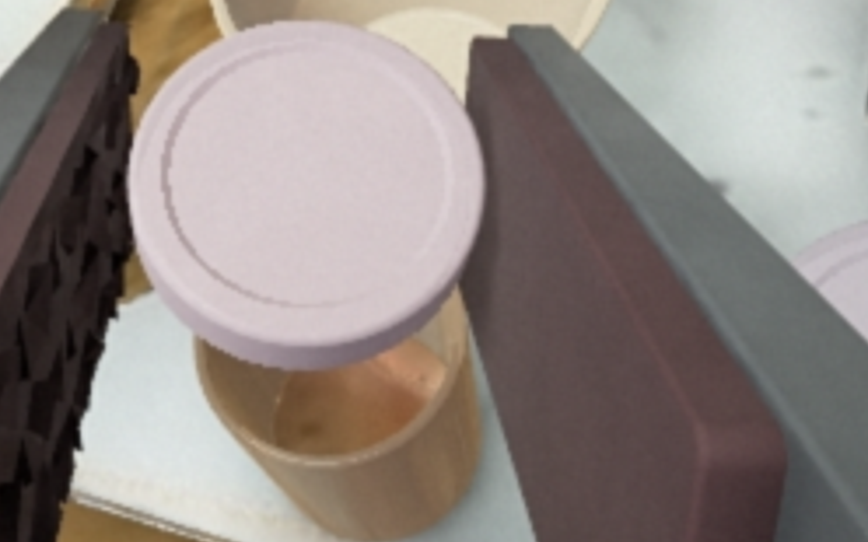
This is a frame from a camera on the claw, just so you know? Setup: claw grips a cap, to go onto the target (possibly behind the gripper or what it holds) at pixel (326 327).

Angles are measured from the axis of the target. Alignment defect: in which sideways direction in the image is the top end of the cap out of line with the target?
Right
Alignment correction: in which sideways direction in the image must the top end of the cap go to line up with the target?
Left
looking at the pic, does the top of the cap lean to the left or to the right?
right
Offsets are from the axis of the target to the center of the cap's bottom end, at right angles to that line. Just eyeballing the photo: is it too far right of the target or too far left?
It's too far right.
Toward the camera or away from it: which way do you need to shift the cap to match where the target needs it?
Toward
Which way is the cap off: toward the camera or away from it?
Away from the camera, 3.6 mm.
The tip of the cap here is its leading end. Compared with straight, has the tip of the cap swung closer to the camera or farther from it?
farther
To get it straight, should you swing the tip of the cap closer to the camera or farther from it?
closer
